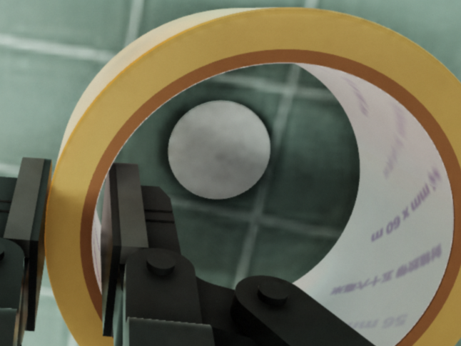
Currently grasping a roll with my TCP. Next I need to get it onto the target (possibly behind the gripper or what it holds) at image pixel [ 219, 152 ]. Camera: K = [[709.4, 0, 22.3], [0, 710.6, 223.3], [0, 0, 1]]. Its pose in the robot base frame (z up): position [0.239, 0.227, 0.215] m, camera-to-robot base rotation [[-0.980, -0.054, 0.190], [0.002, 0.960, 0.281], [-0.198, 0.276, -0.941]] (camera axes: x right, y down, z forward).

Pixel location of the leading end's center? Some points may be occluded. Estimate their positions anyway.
(223, 182)

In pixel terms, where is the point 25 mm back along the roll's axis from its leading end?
(240, 205)

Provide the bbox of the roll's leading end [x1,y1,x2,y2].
[57, 9, 399, 334]

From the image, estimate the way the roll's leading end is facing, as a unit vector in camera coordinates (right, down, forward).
[0.10, -0.29, 0.95]

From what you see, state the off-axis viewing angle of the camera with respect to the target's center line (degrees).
11

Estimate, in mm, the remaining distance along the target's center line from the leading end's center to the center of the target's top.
Hard to tell from nearly end-on: about 0 to 10 mm. A look from the side would help.

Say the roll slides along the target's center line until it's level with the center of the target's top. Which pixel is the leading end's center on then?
(222, 178)

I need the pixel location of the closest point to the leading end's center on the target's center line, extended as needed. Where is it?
(220, 155)

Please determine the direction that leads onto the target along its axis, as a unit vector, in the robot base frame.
[0.00, 0.00, -1.00]

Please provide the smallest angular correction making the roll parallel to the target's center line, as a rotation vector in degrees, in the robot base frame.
[0, 6, 0]

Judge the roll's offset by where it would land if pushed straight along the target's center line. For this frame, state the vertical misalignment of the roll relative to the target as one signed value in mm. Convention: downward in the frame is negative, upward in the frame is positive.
-8 mm

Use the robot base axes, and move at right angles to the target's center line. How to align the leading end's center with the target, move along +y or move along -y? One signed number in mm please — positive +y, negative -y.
-8

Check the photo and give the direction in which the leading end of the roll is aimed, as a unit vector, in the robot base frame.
[0.10, -0.01, -0.99]

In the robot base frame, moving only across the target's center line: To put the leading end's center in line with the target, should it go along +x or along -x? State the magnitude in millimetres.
1 mm +x

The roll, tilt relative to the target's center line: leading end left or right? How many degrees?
6 degrees left

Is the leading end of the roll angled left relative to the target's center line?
yes
